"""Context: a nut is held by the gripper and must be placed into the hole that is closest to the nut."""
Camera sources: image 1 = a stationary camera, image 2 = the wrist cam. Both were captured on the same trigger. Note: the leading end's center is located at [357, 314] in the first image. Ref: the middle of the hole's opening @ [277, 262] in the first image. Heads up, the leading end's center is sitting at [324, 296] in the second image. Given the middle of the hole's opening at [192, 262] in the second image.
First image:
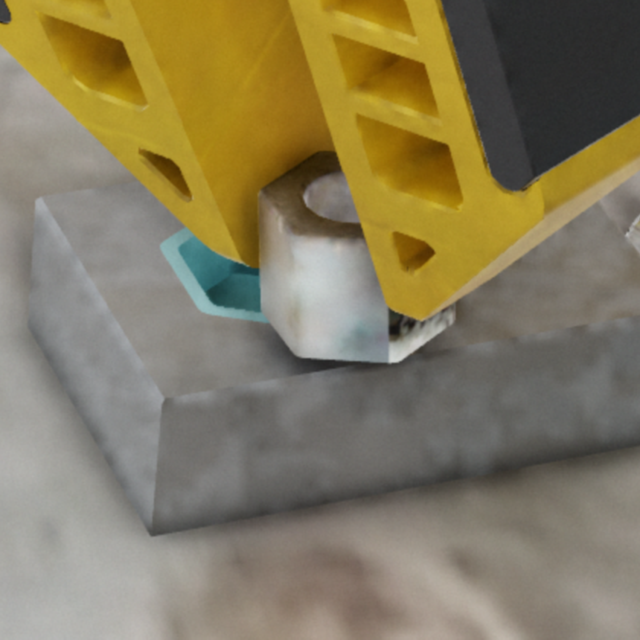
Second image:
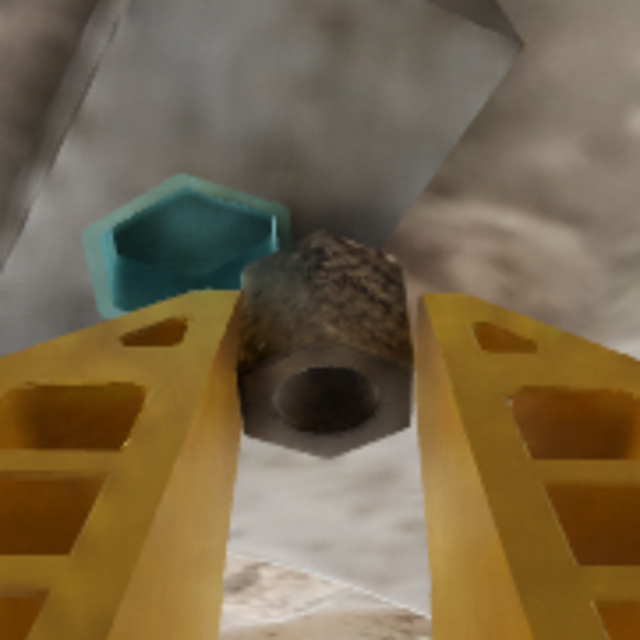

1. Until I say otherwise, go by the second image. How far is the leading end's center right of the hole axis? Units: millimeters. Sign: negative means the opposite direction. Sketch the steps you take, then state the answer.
Leading end at [324, 296], hole at [192, 262]
Gap along the axis ≈ 2.9 mm
Pushed straight in, it lands at [320, 278]
Its miss has a component of 125.4 px right
Scale that way ≈ 9.14 px/mm
Offset = 125.4 / 9.14 = 13.7 mm
Final answer: 13.7
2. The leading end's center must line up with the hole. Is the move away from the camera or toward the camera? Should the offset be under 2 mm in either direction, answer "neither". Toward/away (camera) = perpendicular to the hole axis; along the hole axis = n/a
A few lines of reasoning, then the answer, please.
The second image: leading end at [324, 296], hole at [192, 262]
The first image: leading end at [357, 314], hole at [277, 262]
Let g be the gap along the axis, d the offset away from the second image's camera, and s the offset to the right in the second image
s ≈ 13.7 mm
In the second image it looks 4.6 mm out along the axis: 0.68 g + 0.73 d - 0.07 s = 4.6
In the first image it looks -4.4 mm out along the axis: 0.82 g - 0.47 d - 0.32 s = -4.4
Solving: g = 2.8 mm, d = 5.0 mm
Final answer: Toward
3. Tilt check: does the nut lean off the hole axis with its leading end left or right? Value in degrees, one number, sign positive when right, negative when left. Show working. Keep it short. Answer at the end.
Leading end at [324, 296]
10 mm back along its center line: [326, 369]
If it were straight, that would be at [337, 367]
The difference has a component of 11.1 px left
At about 9.84 px/mm, that's 11.1 / 9.84 = 1.1 mm
Its back end leans asin(1.1 / 10) = 6° that way, so its leading end points right
Final answer: 6
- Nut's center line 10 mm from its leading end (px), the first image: [356, 229]
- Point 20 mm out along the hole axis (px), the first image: [293, 99]
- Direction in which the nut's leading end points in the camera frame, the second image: [-0.06, -0.57, 0.82]
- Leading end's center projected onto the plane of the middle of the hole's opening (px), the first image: [355, 337]
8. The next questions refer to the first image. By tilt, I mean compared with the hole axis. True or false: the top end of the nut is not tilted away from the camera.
False
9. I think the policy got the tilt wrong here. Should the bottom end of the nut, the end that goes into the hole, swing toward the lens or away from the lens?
away
